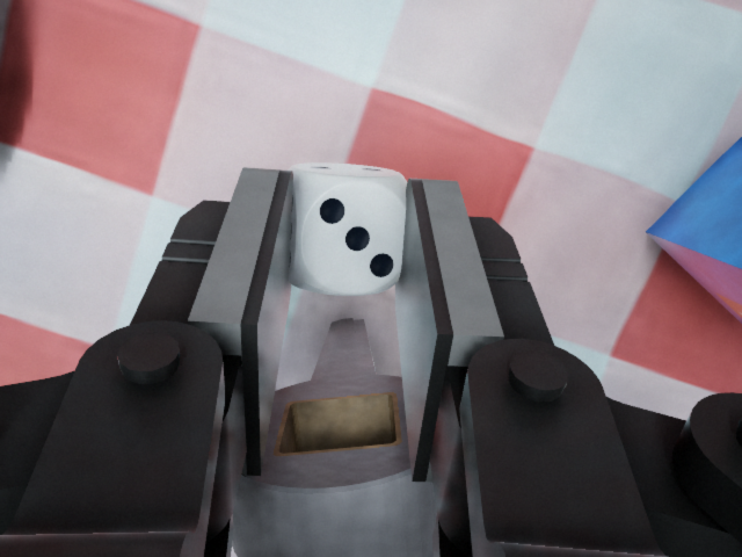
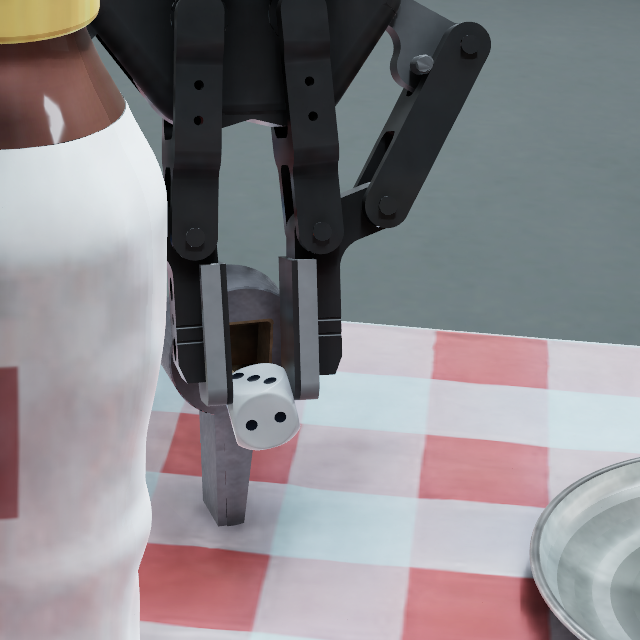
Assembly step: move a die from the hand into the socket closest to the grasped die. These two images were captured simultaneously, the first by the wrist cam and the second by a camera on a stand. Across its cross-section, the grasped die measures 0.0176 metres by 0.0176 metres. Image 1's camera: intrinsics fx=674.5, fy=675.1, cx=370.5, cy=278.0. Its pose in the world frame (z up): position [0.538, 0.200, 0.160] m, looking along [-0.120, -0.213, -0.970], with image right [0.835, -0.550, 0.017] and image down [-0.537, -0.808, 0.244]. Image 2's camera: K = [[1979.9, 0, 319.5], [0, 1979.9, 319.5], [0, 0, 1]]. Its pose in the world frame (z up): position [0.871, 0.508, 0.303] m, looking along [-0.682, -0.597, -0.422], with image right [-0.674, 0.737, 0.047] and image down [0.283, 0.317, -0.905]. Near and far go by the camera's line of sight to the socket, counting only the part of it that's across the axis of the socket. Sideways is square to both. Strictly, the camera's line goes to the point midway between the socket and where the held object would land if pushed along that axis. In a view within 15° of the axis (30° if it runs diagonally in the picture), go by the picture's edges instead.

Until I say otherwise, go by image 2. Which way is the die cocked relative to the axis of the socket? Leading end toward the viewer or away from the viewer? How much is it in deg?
Away, 6°
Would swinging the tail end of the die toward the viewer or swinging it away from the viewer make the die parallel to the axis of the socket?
Away
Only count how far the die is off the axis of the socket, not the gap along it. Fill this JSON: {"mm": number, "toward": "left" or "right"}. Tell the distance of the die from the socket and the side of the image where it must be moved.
{"mm": 2.3, "toward": "right"}
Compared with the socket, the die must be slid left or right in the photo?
Right
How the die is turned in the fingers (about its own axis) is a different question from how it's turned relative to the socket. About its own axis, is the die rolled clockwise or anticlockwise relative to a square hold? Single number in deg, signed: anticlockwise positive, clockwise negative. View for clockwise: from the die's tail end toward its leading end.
13
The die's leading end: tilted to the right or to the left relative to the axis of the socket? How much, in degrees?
Right, 7°
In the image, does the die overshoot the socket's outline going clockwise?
No.
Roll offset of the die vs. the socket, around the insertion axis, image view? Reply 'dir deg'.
ccw 15
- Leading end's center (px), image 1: x=339, y=281
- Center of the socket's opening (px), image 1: x=339, y=421
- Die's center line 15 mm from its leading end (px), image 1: x=345, y=186
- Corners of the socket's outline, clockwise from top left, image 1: x=290, y=403, x=392, y=393, x=396, y=443, x=277, y=454
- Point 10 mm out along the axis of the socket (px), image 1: x=332, y=365
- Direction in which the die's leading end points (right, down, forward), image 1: [-0.07, 0.96, 0.26]
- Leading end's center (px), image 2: x=256, y=392
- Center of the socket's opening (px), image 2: x=238, y=353
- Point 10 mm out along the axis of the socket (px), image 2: x=249, y=368
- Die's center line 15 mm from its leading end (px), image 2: x=264, y=416
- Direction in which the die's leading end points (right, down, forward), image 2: [-0.18, -0.40, 0.90]
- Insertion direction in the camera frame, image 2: [-0.34, -0.41, 0.85]
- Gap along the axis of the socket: 23.8 mm
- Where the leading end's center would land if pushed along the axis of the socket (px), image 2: x=230, y=354
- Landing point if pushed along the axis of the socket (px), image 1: x=355, y=419
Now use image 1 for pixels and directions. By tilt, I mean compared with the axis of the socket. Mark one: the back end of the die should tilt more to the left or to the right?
left
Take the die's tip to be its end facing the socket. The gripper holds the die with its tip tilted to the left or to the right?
The tip is tilted to the left.
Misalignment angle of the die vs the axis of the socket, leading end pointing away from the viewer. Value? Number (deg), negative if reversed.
2
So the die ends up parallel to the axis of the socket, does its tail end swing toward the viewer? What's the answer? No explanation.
No
